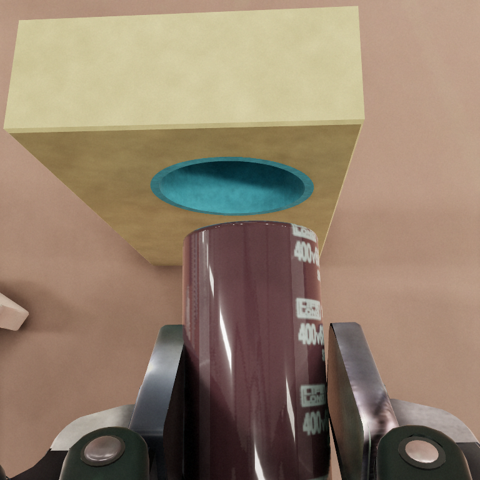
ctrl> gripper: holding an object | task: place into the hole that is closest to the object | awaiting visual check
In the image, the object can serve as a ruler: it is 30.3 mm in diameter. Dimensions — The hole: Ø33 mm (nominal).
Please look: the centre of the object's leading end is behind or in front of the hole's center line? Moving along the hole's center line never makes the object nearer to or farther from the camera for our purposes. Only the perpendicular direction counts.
Behind

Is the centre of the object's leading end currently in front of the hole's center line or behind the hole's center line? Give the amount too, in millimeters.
1.6 mm behind

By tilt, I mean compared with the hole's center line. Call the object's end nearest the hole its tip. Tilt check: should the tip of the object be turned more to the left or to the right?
right

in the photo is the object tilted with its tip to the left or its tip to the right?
left

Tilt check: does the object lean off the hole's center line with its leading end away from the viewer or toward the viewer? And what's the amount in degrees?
1 degree toward
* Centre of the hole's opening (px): (232, 190)
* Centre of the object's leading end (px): (250, 237)
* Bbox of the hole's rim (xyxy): [159, 161, 304, 213]
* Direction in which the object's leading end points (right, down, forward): [-0.02, -0.97, 0.24]
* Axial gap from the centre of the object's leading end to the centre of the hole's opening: 10.7 mm
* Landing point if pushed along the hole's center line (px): (250, 193)
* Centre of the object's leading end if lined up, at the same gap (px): (231, 235)
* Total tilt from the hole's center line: 2 degrees
